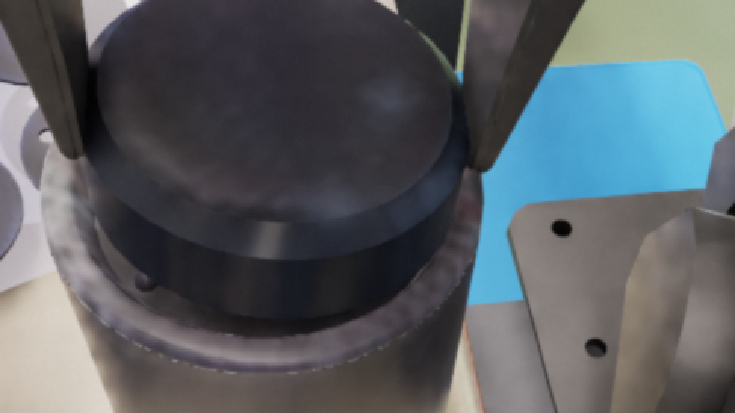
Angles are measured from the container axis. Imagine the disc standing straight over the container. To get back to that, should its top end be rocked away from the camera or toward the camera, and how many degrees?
Toward the camera, 2 degrees.
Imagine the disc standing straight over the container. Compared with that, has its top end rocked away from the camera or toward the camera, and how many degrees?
Away from the camera, 2 degrees.
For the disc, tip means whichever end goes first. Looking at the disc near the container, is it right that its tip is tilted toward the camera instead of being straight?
Yes
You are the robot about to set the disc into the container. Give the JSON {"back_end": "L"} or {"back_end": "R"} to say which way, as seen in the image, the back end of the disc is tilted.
{"back_end": "R"}
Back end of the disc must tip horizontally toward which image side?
Left
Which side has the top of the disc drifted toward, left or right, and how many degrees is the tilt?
Right, 4°
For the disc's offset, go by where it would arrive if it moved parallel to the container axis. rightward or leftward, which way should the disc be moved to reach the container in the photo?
leftward
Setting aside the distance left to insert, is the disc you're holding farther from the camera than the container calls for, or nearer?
Nearer
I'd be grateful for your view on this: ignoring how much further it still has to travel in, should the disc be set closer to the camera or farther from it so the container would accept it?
farther
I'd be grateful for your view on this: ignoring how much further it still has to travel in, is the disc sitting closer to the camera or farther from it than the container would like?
closer
